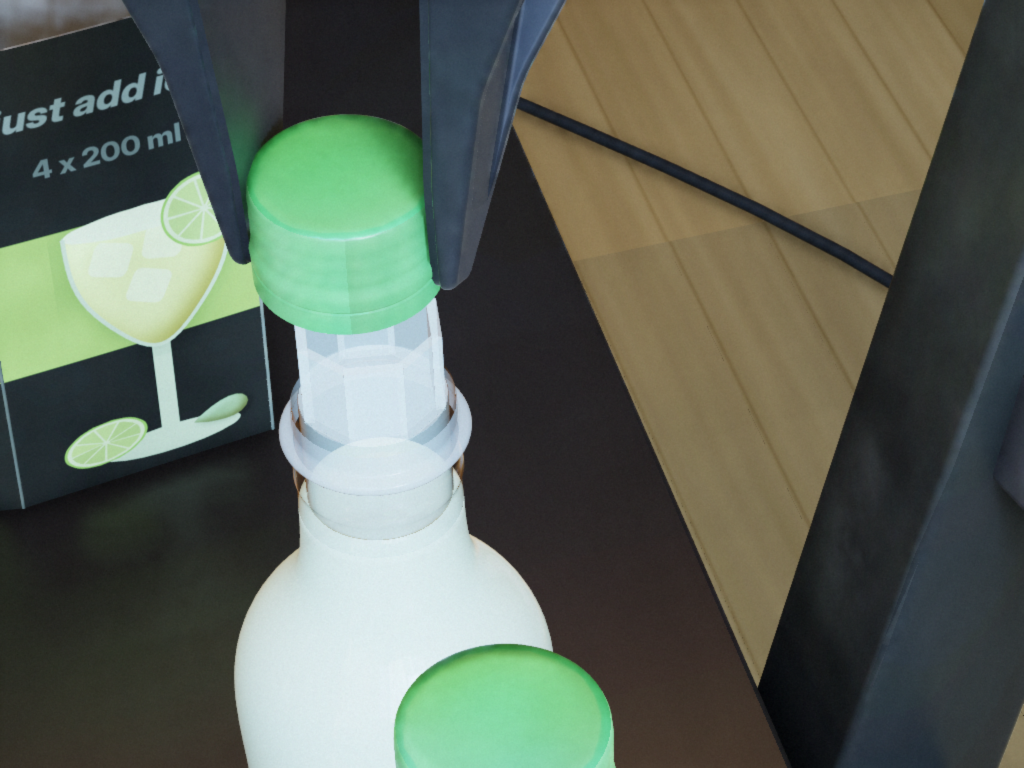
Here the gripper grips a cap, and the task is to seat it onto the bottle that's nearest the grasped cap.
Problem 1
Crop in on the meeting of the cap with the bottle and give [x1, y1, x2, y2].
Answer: [200, 110, 580, 490]
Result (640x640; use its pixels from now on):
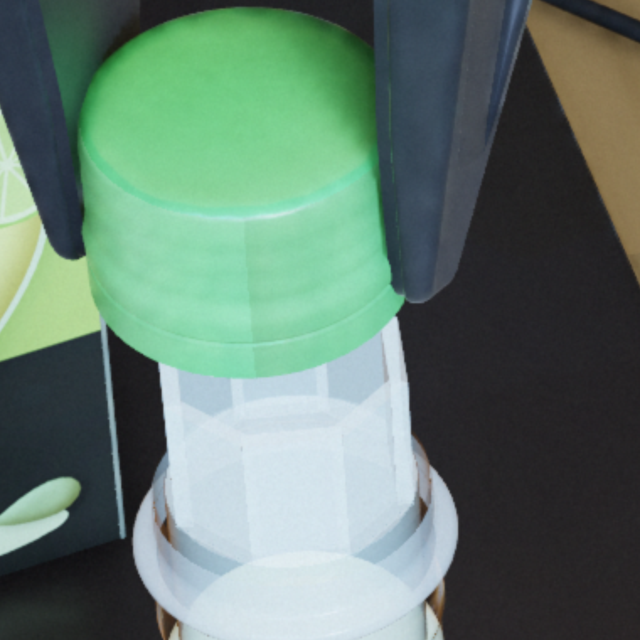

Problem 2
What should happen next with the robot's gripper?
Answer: Tilt the cap's rear end 3° farther from the camera, pivoting on its bottom. Shift the cap 2 mm right and 4 mm closer to the camera. Then push it straight on.
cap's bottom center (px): (252, 266)
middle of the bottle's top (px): (281, 361)
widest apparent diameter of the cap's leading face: 326 px
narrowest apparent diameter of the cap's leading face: 221 px
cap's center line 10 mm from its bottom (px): (244, 170)
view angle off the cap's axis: 47°
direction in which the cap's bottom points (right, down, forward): [0.02, 0.70, 0.71]
